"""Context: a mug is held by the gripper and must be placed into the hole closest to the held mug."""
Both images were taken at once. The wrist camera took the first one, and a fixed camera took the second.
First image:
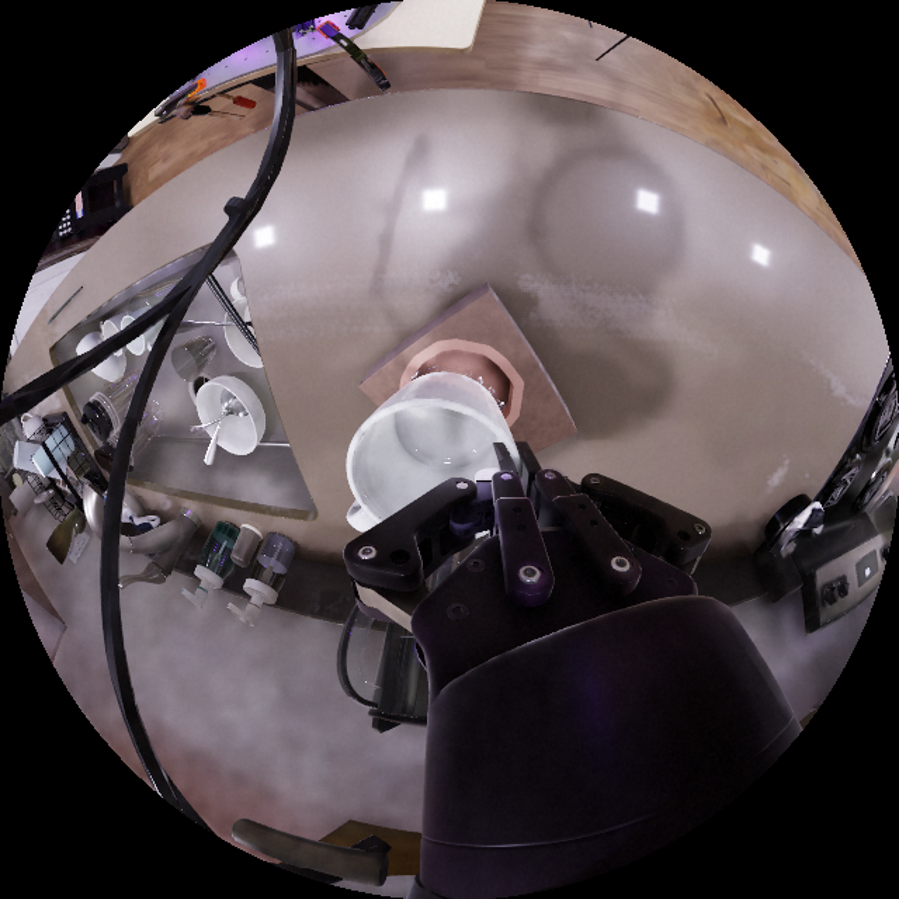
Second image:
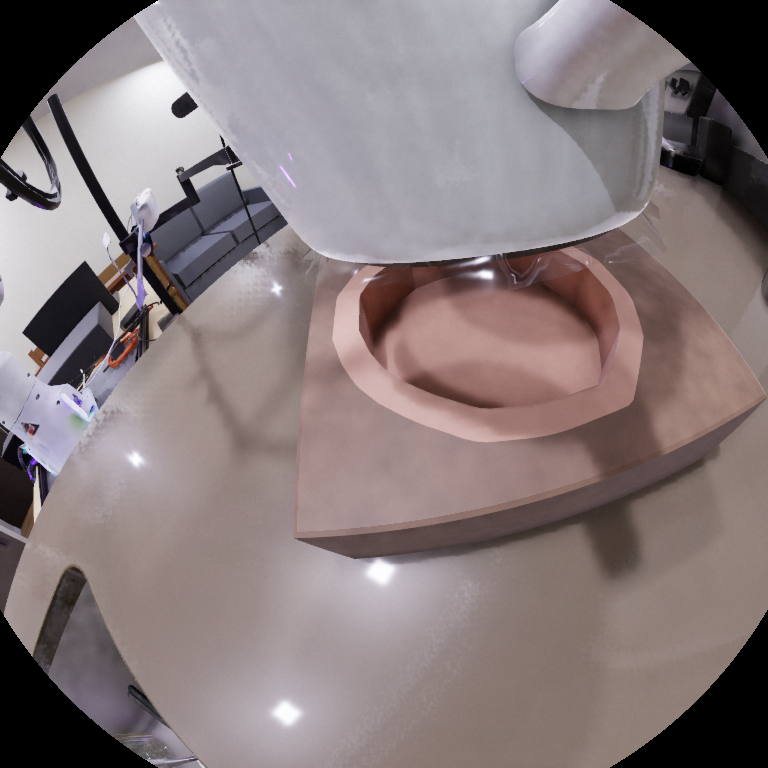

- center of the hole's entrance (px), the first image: [460, 399]
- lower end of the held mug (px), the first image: [446, 422]
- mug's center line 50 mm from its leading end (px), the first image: [437, 462]
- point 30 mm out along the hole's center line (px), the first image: [458, 421]
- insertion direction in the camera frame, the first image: [0.08, -0.63, 0.77]
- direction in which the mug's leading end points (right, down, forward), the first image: [0.08, -0.52, 0.85]
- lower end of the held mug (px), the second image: [476, 195]
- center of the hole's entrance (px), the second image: [492, 292]
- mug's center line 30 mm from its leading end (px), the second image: [437, 65]
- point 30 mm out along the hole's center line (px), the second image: [490, 196]
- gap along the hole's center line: 0.033 m
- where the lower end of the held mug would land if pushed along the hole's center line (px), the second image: [480, 308]
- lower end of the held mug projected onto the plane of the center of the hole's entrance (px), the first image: [450, 398]
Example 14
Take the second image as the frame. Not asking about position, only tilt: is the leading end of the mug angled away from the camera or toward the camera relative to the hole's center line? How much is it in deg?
toward, 1.9°
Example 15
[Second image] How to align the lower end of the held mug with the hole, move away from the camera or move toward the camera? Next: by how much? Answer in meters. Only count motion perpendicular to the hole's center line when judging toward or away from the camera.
away, 0.008 m
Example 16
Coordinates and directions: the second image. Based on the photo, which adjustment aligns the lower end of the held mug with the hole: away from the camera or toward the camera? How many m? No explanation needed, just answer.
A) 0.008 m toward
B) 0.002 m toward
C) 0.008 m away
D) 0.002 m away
C
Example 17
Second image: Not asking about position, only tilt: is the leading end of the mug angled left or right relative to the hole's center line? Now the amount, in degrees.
right, 7.7°
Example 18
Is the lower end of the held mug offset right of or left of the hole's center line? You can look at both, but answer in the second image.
left
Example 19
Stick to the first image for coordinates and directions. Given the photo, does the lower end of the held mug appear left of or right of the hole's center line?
left
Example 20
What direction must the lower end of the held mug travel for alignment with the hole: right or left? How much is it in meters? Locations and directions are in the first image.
right, 0.008 m
